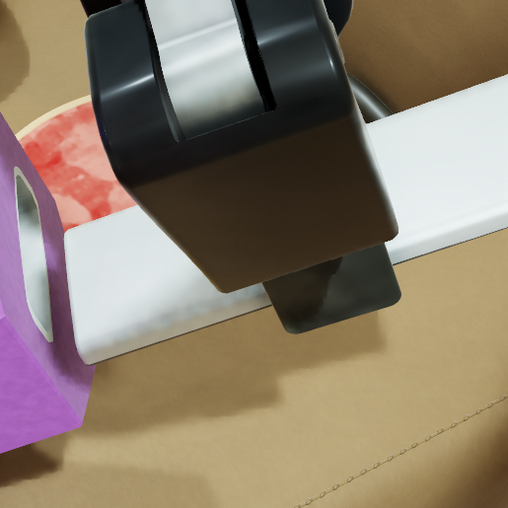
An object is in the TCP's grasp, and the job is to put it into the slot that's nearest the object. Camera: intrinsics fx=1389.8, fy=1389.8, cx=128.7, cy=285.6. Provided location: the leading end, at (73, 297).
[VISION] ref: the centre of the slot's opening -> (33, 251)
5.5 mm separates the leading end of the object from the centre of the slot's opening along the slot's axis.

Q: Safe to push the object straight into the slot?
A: Not yet. Shift the object 11 mm toward the top of the picture and 4 mm away from the viewer. Then push it straight in.

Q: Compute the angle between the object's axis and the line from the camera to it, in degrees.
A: 76

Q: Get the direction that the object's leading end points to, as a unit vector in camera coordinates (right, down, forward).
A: [-0.93, 0.32, 0.20]

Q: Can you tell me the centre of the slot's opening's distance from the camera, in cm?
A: 27.2 cm

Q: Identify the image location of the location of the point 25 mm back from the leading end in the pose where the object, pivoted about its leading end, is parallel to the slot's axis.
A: (195, 254)

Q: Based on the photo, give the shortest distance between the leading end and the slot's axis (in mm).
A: 12
